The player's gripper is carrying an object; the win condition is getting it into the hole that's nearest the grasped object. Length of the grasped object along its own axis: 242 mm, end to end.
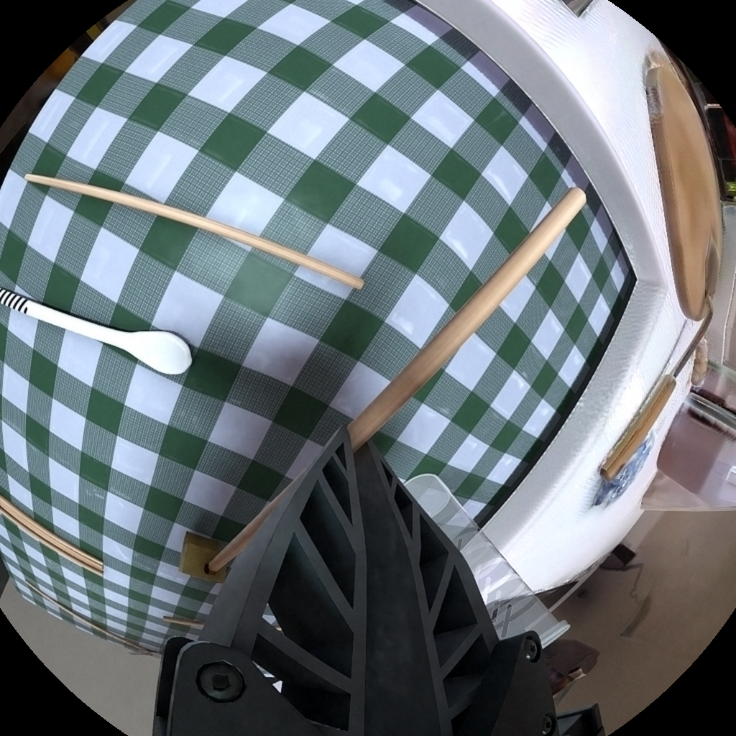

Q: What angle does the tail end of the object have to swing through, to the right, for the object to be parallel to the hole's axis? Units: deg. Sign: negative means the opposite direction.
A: -1
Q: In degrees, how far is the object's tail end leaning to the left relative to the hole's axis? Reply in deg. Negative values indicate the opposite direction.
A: -1
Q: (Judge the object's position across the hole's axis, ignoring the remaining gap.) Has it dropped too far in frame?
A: No
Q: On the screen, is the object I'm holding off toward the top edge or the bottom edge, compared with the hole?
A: top
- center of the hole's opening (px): [210, 568]
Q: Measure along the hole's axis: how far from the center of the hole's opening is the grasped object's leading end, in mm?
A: Hard to tell when looking along the axis: probably 0 to 11 mm. A side view would settle it.
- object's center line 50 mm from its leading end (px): [232, 550]
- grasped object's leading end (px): [212, 566]
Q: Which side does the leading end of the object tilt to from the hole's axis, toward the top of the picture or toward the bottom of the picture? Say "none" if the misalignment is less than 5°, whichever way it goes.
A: down
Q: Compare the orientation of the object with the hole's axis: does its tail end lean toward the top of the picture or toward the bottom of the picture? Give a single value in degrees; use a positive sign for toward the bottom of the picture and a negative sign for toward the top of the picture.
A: -11
